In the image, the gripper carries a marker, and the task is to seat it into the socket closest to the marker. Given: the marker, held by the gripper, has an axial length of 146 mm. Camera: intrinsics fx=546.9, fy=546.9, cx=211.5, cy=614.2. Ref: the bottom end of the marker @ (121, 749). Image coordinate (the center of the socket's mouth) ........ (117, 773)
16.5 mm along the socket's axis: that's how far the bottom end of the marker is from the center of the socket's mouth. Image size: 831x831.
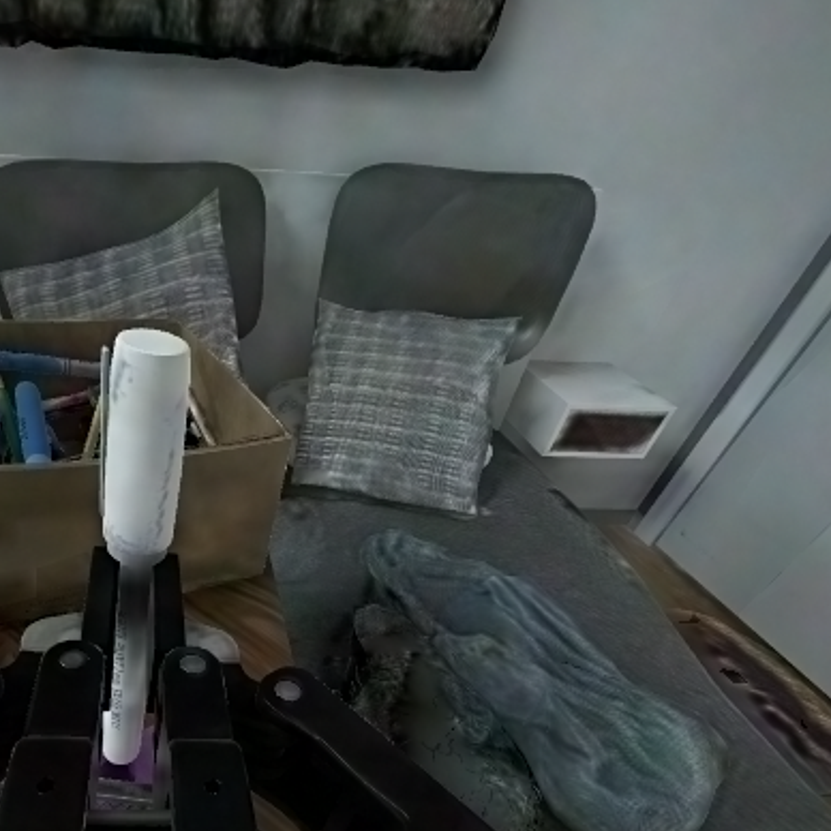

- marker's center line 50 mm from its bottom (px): (128, 663)
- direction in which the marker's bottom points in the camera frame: [-0.16, 0.71, 0.69]
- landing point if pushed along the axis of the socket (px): (121, 772)
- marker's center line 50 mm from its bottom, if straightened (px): (119, 662)
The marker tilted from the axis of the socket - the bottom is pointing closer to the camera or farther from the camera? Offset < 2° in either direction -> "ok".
ok
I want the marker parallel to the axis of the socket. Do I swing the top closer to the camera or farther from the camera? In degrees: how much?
farther, 1°
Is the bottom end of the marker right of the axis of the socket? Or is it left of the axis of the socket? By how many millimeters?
right, 1.6 mm
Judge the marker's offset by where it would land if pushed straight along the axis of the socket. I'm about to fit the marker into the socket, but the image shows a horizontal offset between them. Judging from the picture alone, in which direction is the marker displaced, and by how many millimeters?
Right, 1.6 mm.
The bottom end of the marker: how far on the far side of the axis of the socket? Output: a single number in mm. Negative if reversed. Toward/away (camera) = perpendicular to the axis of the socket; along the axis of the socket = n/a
+0.5
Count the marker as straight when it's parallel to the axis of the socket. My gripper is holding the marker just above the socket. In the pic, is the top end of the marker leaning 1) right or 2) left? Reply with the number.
1
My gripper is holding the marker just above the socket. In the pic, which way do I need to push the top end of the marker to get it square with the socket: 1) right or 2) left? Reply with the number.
2
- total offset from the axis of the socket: 1.7 mm
